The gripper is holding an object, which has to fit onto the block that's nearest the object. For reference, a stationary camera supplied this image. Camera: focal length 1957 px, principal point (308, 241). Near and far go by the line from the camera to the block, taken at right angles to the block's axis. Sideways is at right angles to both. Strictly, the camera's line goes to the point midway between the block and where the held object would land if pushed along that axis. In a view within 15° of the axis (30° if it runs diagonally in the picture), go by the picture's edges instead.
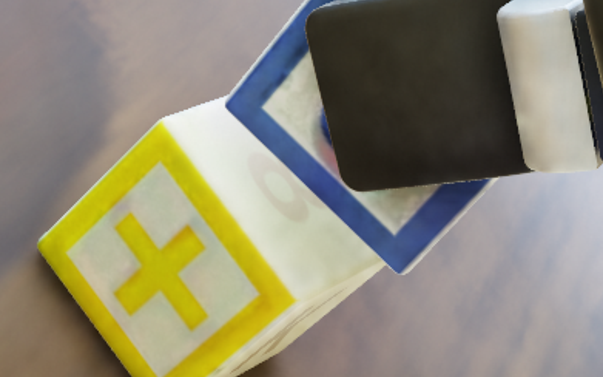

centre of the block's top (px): (293, 181)
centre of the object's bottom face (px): (356, 150)
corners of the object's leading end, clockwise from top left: (215, 105), (319, 32), (485, 192), (398, 281)
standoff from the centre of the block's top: 10 mm
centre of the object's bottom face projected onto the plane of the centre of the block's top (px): (305, 196)
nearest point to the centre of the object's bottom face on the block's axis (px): (344, 134)
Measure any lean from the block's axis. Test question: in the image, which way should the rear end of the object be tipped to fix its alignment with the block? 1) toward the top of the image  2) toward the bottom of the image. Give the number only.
2
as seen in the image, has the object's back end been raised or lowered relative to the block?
it's been raised.
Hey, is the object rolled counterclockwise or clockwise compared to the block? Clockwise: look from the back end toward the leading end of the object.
counterclockwise
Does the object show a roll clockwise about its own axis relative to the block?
no
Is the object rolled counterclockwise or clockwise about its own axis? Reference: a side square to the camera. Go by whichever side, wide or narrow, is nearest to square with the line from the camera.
clockwise
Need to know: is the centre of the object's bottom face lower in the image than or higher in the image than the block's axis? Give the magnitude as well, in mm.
2 mm lower
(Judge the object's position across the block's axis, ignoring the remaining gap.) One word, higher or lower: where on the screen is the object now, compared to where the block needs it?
lower
